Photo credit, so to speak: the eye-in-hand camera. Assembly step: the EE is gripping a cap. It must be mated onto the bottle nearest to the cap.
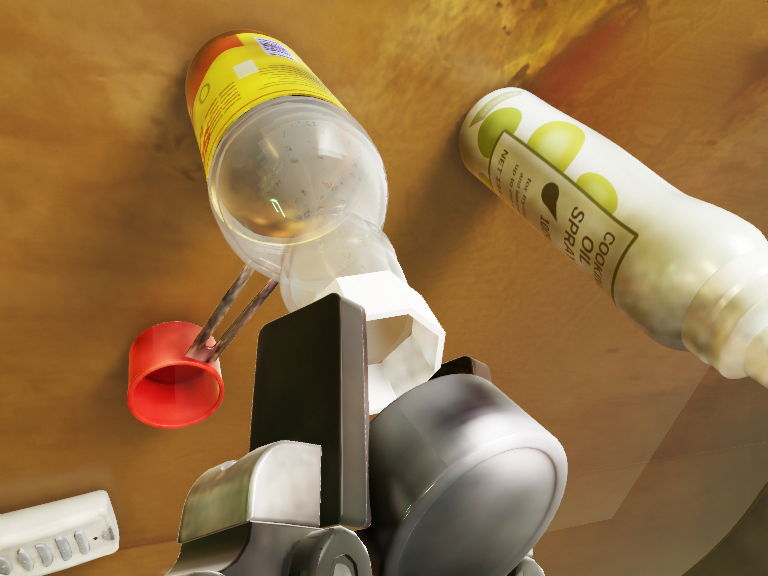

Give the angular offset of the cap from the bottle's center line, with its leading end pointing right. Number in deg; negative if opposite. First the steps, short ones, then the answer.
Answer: Leading end at (422, 457)
10 mm back along its center line: (456, 497)
If it were straight, that would be at (445, 505)
The difference has a component of 13.1 px right
At about 6.18 px/mm, that's 13.1 / 6.18 = 2.1 mm
Its rear end leans asin(2.1 / 10) = 12° that way, so its leading end points left
=> -12
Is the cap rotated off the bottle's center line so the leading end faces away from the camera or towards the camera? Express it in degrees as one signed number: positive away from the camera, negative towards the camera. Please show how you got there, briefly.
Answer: Leading end at (422, 457)
10 mm back along its center line: (456, 497)
If it were straight, that would be at (445, 505)
The difference has a component of 1.3 px towards the camera
At about 3.24 px/mm, that's 1.3 / 3.24 = 0.4 mm
Its rear end leans asin(0.4 / 10) = 2° that way, so its leading end points away from the camera
=> 2
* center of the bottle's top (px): (379, 366)
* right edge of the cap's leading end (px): (501, 399)
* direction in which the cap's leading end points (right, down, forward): [-0.49, -0.43, 0.76]
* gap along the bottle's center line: 24.3 mm
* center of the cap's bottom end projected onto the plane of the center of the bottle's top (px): (379, 365)
